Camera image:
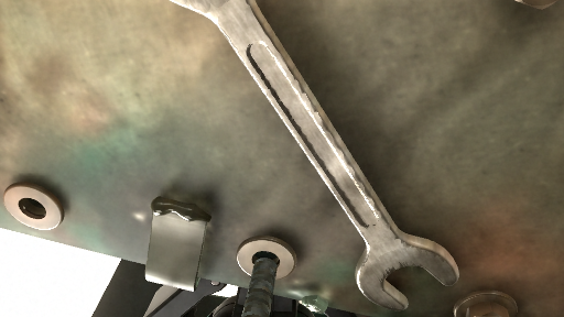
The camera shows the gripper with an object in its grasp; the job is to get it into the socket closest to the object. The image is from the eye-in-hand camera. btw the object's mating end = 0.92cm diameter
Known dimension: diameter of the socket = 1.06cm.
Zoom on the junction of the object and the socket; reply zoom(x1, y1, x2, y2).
zoom(210, 177, 350, 317)
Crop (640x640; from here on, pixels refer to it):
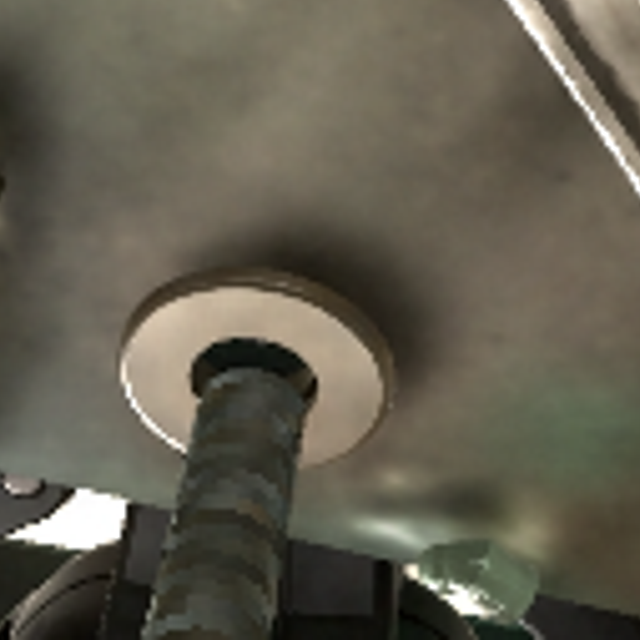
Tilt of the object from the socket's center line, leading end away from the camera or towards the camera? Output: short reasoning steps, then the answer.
Leading end at (252, 407)
20 mm back along its center line: (219, 572)
If it were straight, that would be at (215, 603)
The difference has a component of 28.6 px towards the camera
At about 8.45 px/mm, that's 28.6 / 8.45 = 3.4 mm
Its back end leans asin(3.4 / 20) = 10° that way, so its leading end points away from the camera
Answer: Away
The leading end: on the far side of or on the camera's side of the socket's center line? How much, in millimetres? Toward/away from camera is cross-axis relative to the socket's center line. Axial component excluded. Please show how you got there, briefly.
Leading end at (252, 407), socket at (253, 383)
Gap along the axis ≈ 4.7 mm
Pushed straight in, it lands at (260, 365)
Its miss has a component of 18.3 px towards the camera
Scale that way ≈ 8.15 px/mm
Offset = 18.3 / 8.15 = 2.2 mm
Answer: Camera's side, 2.2 mm
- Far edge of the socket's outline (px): (245, 427)
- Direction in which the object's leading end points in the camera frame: [0.09, -0.42, 0.90]
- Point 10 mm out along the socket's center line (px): (236, 473)
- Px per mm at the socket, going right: 11.7
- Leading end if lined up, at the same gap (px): (245, 424)
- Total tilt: 10°
